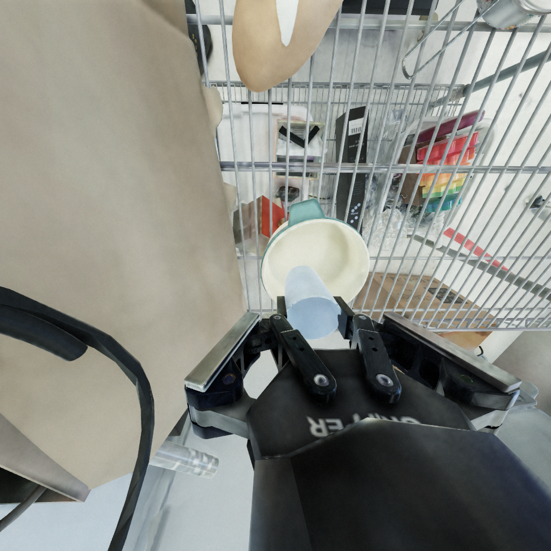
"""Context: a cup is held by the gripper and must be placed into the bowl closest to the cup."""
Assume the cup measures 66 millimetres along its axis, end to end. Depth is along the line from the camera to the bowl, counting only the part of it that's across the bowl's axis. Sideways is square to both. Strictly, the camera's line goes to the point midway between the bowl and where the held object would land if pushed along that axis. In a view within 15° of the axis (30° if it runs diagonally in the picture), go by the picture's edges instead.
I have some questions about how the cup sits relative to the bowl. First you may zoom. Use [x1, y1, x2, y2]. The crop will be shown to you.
[190, 110, 440, 360]
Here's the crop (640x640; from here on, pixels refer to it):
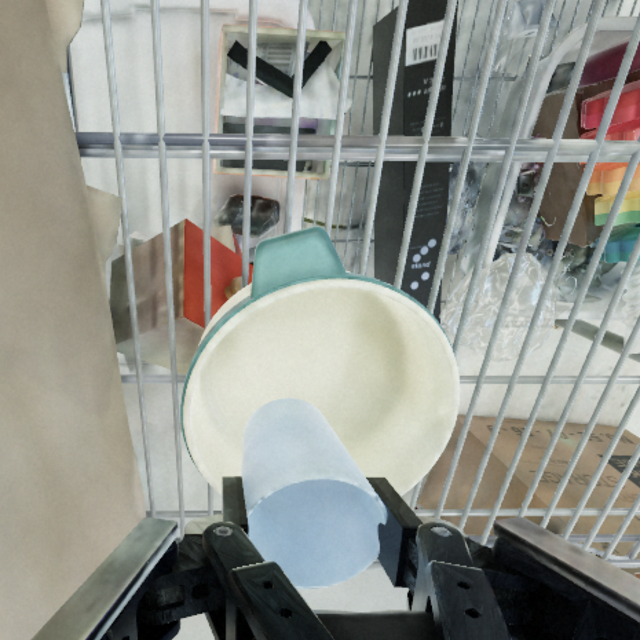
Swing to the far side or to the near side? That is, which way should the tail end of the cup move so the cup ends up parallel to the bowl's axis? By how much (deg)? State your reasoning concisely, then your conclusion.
If it were straight, the cup would be seen about 32° from end-on
It's seen about 32° from end-on
Its tail end leans 32 - 32 = 0°
Answer: 0°
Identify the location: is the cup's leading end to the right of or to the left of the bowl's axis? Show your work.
Leading end at (284, 434), bowl at (321, 422)
Gap along the axis ≈ 2.1 mm
Pushed straight in, it lands at (284, 432)
Its miss has a component of 38.0 px left
Scale that way ≈ 2.21 px/mm
Offset = 38.0 / 2.21 = 17.2 mm
Answer: Left
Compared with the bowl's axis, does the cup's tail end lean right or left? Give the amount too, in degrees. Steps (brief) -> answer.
Leading end at (284, 434)
50 mm back along its center line: (304, 505)
If it were straight, that would be at (305, 505)
The difference has a component of 0.5 px left
At about 2.8 px/mm, that's 0.5 / 2.8 = 0.2 mm
Its tail end leans asin(0.2 / 50) = 0° that way
Answer: 0°
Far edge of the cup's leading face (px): (297, 466)
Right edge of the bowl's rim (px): (455, 375)
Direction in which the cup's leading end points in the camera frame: [-0.01, -0.49, 0.87]
